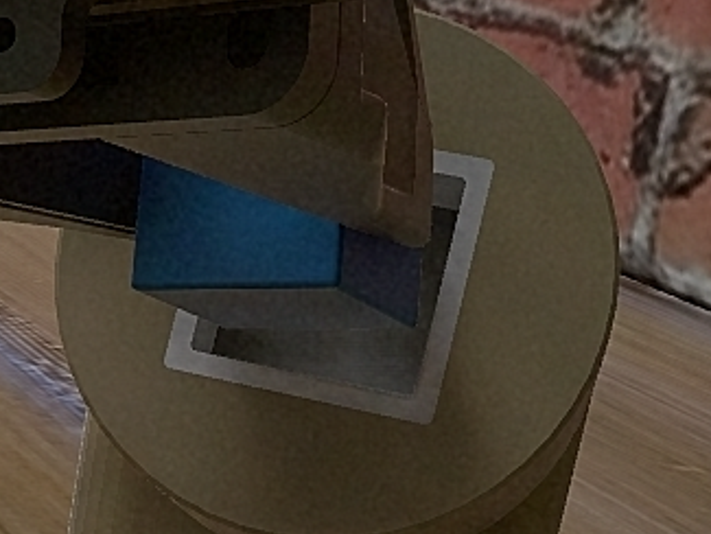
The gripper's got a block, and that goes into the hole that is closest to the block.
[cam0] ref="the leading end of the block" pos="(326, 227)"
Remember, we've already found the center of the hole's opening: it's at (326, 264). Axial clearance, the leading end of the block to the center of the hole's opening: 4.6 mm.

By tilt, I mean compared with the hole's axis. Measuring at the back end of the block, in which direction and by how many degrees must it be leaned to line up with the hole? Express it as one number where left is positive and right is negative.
-18°
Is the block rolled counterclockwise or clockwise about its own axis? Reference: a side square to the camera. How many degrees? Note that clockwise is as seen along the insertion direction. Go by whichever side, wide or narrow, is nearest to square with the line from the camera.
Counterclockwise, 30°
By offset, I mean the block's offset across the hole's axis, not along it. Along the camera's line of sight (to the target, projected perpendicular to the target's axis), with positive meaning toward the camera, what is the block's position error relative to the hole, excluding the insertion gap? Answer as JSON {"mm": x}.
{"mm": -3}
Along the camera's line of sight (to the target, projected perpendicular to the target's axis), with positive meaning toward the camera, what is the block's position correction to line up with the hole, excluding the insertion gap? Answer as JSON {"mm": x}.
{"mm": 3}
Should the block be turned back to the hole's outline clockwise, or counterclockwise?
clockwise
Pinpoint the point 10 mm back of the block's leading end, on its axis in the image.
(293, 208)
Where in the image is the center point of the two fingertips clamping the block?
(304, 195)
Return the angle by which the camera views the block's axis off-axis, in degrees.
26°
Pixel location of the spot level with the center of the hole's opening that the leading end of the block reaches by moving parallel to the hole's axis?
(329, 237)
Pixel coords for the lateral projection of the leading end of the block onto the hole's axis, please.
(324, 255)
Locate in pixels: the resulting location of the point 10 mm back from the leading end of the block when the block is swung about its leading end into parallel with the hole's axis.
(320, 204)
